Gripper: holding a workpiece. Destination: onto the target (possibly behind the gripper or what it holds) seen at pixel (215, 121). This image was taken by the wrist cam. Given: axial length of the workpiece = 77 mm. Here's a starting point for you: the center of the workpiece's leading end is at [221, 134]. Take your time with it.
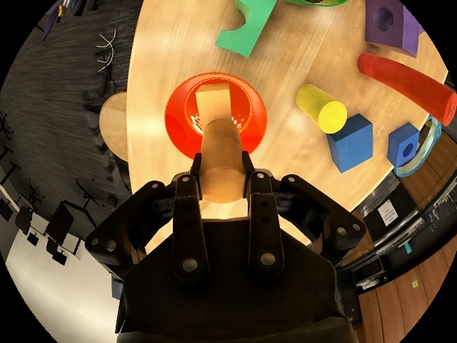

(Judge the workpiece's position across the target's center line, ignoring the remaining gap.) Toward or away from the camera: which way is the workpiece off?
Away from the camera

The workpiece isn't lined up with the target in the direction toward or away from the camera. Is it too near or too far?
Too far

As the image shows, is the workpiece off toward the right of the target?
Yes

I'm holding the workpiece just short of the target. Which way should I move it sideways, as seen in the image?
Left.
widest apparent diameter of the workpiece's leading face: 36 px
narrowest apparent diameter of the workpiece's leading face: 31 px
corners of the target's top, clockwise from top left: [195, 92], [229, 89], [233, 147], [205, 149]
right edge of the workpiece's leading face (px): [238, 136]
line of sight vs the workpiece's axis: 29°
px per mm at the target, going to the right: 0.9
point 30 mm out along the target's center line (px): [213, 134]

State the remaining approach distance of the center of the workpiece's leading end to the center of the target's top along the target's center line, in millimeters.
Unclear at this size: roughly 14 to 35 mm. A closer look would settle it.
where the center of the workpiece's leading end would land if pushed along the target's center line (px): [222, 124]
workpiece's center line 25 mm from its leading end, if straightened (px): [220, 147]
